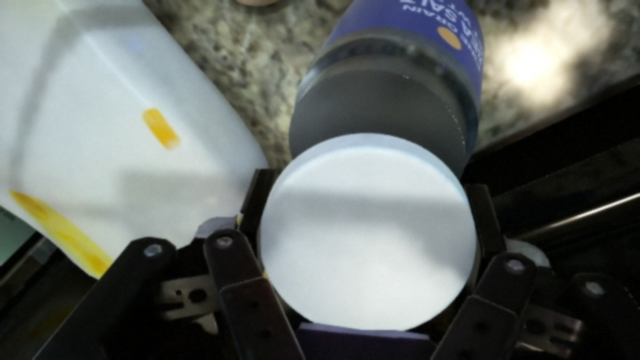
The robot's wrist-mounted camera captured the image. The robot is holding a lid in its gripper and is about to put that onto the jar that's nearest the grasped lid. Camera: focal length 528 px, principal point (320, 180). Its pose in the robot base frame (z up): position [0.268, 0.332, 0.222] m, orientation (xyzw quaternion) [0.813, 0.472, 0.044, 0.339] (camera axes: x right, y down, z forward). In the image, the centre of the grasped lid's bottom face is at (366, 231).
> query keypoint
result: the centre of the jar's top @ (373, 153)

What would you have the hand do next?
Swing the lid's tail end 7° to the left and 15° further from the camera, pivoting on its leading end. Move the lid 5 mm to the left and 17 mm nearer to the camera. Then slide it straight on.
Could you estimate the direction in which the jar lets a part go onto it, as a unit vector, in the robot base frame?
[0.00, 0.00, -1.00]
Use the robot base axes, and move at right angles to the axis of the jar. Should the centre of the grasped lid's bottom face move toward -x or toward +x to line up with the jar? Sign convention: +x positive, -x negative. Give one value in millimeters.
-16
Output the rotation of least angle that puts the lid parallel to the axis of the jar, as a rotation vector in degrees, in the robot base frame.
[16, 6, 0]
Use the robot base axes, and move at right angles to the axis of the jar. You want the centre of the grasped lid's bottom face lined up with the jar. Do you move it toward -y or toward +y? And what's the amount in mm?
9 mm +y
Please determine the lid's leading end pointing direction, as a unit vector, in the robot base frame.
[0.10, -0.27, -0.96]
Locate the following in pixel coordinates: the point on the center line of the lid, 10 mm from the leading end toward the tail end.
(366, 248)
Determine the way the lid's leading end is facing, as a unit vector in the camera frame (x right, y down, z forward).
[0.08, -0.41, 0.91]
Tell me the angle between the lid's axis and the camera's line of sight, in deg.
30
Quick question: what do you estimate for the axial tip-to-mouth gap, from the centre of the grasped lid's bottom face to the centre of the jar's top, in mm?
18
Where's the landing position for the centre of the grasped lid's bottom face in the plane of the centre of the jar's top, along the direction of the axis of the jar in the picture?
(375, 196)
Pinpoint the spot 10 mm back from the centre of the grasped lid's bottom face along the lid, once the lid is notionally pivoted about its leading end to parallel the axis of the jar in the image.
(360, 253)
